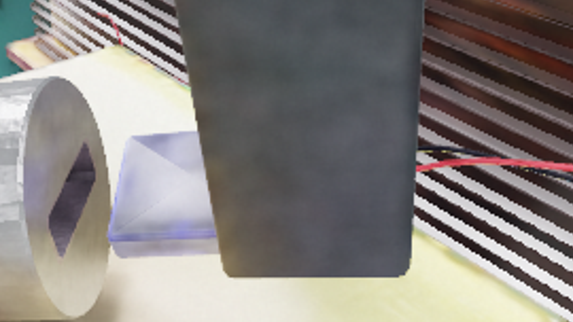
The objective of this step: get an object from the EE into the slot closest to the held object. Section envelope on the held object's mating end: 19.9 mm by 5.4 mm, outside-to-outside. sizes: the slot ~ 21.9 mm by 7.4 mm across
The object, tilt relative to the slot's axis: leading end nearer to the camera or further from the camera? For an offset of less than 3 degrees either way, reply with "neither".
neither
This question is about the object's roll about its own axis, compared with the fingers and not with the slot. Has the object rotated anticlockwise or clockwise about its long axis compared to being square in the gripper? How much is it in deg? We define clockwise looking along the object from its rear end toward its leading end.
15 degrees anticlockwise
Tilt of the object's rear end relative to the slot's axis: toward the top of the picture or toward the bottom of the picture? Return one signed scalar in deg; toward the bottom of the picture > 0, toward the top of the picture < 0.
0
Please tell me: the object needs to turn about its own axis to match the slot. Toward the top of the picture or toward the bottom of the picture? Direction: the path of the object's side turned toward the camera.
up
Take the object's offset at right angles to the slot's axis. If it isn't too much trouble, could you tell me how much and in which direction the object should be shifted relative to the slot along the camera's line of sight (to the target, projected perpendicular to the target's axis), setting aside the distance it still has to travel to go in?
2.7 mm away from the camera
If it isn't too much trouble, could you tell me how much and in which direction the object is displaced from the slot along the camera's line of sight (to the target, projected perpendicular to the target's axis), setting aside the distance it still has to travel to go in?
2.7 mm toward the camera
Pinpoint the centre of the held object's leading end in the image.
[120, 194]
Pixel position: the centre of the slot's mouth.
[74, 196]
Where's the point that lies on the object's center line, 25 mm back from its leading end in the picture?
[294, 183]
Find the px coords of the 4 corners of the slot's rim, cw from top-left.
[85, 138], [96, 176], [61, 262], [46, 221]
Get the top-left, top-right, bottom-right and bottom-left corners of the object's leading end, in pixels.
[125, 132], [134, 156], [115, 261], [104, 239]
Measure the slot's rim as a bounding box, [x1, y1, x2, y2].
[46, 138, 96, 262]
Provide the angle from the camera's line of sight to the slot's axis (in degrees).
69
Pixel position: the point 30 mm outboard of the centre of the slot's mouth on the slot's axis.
[272, 182]
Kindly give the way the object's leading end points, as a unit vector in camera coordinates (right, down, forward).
[-0.96, 0.06, 0.26]
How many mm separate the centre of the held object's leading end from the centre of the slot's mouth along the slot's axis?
8.2 mm
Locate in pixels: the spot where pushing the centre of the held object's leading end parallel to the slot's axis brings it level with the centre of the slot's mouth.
[67, 198]
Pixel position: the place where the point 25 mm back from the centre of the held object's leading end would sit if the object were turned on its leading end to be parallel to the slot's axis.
[294, 182]
